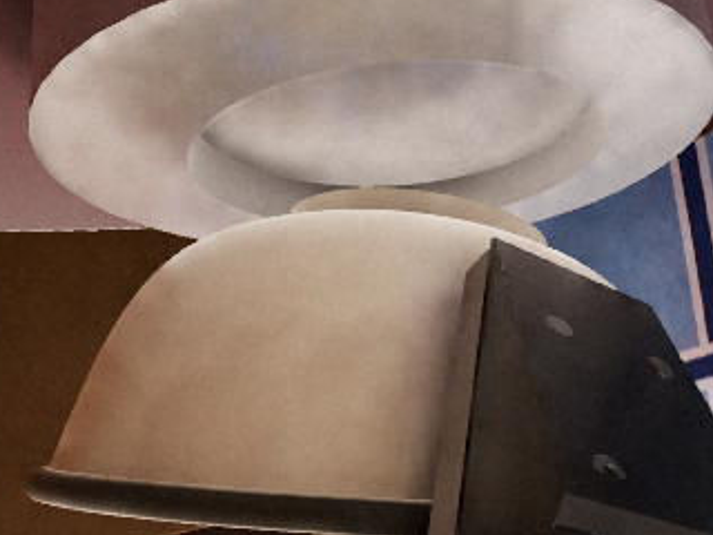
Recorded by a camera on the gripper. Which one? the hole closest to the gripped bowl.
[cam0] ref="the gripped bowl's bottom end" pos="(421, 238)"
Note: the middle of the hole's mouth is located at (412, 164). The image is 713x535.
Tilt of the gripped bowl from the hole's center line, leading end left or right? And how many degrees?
Right, 13°

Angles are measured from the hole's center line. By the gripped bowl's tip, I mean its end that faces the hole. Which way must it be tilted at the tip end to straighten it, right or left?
left

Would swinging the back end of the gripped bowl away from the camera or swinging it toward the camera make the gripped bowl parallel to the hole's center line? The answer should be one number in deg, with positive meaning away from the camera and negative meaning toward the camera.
3
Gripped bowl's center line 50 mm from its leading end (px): (387, 502)
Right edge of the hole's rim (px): (604, 145)
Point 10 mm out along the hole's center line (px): (417, 210)
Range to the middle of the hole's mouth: 14.3 cm
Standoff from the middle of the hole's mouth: 15.4 mm
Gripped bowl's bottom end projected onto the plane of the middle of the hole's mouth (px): (413, 167)
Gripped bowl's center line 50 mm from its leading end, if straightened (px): (453, 497)
